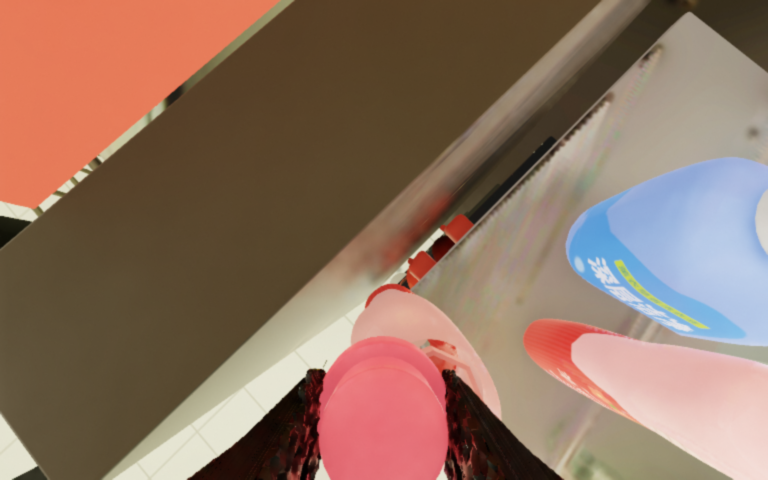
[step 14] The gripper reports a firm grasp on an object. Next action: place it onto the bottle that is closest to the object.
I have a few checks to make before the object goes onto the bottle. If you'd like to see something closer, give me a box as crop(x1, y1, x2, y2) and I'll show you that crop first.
crop(230, 140, 570, 480)
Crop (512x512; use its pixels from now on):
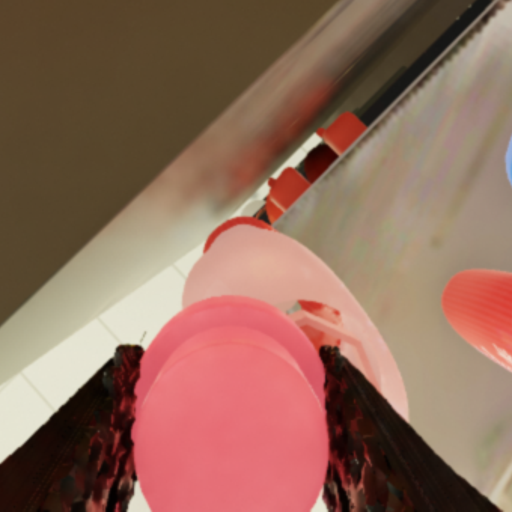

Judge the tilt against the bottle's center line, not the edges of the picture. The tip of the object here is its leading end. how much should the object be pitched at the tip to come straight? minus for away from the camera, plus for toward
+3°

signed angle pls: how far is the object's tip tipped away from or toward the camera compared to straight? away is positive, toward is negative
+3°

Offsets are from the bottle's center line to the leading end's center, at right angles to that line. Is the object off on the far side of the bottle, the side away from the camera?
No

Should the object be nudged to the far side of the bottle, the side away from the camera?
Yes

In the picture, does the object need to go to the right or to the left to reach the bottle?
It needs to go to the right.

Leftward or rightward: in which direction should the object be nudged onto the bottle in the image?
Rightward

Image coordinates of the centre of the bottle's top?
(306, 396)

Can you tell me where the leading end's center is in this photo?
(230, 392)

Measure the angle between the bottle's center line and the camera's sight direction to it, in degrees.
20

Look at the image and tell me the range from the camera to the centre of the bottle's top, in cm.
10.9 cm

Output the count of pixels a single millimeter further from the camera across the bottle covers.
5.3

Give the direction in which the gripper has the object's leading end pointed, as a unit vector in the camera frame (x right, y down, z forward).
[-0.01, 0.20, 0.98]

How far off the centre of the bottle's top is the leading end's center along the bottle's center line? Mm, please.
2.4 mm

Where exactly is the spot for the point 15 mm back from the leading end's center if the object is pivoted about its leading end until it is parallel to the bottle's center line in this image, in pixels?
(229, 424)

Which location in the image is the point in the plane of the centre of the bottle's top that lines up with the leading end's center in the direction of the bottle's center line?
(230, 387)
